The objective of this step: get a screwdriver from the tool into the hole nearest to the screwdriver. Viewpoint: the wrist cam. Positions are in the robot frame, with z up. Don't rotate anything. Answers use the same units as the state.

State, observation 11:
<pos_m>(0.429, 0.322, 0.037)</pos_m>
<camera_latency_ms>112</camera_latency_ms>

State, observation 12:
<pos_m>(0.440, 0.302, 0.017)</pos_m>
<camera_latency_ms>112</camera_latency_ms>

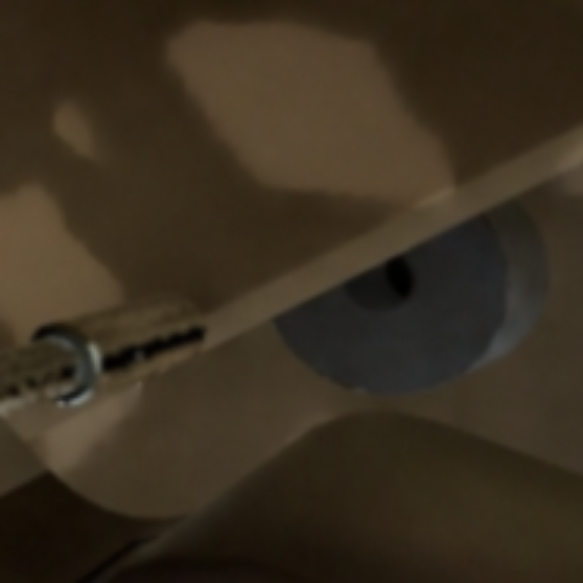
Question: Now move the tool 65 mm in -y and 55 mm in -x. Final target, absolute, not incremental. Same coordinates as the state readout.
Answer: (0.385, 0.237, 0.017)
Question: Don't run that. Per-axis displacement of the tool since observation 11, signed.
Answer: (0.011, -0.020, -0.020)
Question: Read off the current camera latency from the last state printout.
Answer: 112 ms
